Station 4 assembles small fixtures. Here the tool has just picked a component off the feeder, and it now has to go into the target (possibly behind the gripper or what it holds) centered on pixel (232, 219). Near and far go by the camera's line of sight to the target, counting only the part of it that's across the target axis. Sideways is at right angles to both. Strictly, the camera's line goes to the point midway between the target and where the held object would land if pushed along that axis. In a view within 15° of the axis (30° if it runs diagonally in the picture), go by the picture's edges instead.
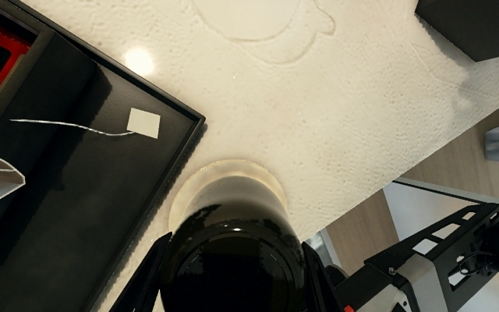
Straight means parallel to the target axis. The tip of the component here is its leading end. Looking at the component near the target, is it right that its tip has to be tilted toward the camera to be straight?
Yes

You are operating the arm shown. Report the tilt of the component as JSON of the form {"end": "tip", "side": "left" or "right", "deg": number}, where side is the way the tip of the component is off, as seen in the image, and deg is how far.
{"end": "tip", "side": "right", "deg": 10}
